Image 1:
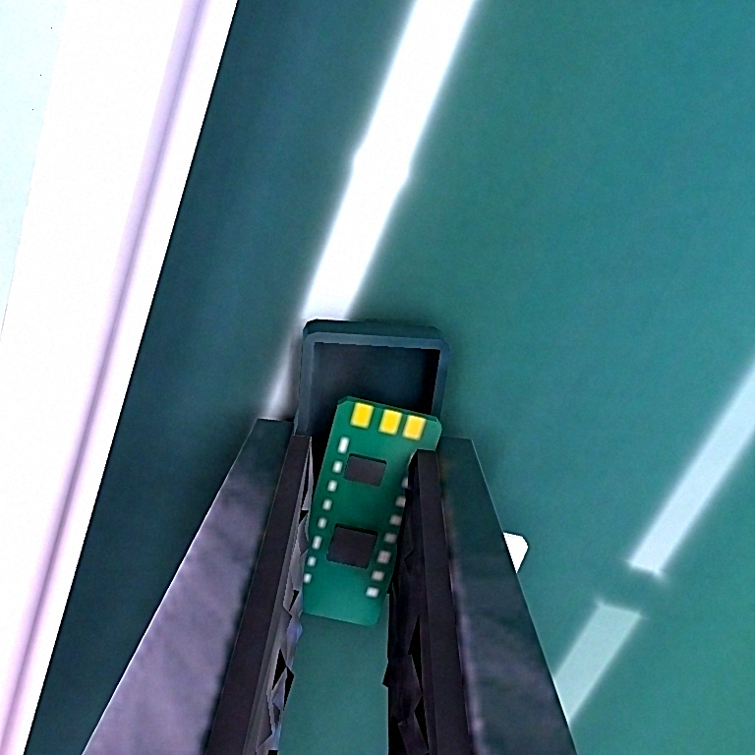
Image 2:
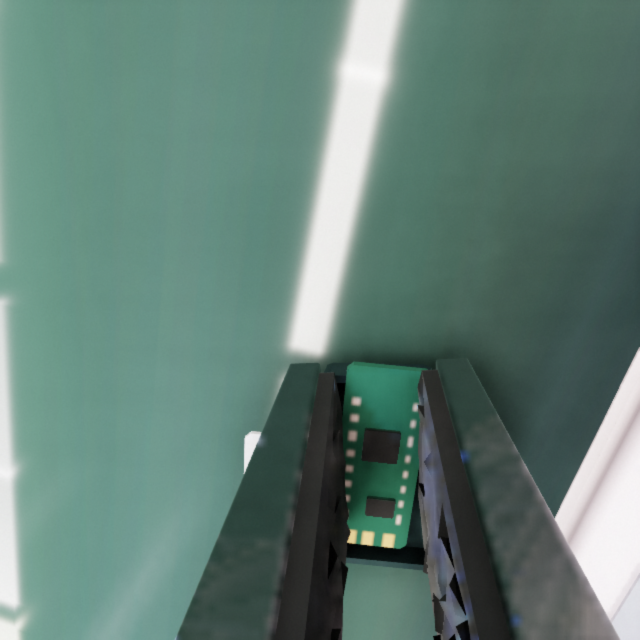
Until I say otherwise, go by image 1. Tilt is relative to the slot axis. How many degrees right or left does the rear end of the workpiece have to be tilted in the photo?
8° right.
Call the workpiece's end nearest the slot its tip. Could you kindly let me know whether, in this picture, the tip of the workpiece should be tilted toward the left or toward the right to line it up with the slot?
The tip should be tilted toward the left.
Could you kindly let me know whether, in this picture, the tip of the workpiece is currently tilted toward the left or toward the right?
The tip is tilted toward the right.
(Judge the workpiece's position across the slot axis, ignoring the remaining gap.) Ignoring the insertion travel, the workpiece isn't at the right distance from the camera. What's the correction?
Bring it closer to the camera.
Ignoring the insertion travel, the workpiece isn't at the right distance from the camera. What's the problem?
It's too far from the camera.
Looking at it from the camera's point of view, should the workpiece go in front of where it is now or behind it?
front
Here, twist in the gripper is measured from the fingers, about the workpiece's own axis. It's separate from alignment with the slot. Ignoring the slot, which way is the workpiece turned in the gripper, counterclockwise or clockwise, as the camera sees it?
It's turned clockwise in the gripper.
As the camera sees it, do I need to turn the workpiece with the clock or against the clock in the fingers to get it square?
against
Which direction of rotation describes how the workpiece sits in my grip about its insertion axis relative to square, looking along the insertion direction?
Clockwise
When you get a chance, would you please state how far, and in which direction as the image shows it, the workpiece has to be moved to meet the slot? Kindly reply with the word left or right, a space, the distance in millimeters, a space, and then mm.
right 1.2 mm
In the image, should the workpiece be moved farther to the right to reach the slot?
Yes
